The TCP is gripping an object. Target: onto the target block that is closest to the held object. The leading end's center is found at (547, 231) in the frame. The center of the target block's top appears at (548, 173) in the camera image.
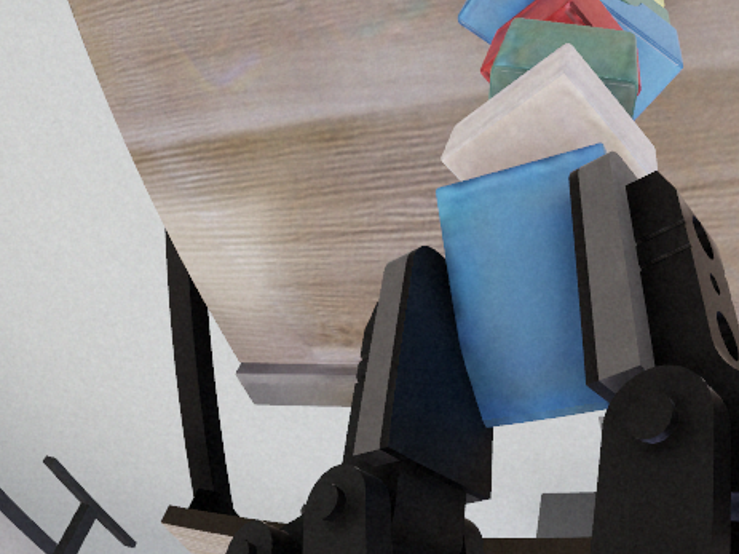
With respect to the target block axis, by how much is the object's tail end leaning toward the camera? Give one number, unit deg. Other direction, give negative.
0
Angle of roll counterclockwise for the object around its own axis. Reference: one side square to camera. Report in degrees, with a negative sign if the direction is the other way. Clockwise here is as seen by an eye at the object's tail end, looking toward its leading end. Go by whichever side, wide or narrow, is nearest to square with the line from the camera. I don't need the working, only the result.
27
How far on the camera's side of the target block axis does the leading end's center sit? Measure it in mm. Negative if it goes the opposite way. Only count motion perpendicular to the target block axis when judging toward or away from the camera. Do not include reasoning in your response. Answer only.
-3.1
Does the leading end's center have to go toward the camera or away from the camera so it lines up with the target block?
toward
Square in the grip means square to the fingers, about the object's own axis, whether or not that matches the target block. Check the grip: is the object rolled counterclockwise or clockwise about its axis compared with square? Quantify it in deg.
clockwise, 13°
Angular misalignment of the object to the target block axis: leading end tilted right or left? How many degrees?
0°
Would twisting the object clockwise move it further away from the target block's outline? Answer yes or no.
Yes
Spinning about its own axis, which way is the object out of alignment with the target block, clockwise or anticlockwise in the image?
It's out clockwise.
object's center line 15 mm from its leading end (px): (539, 290)
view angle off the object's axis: 37°
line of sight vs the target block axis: 33°
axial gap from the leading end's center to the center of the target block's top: 13.3 mm
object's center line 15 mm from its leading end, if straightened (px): (539, 290)
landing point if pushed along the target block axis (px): (553, 188)
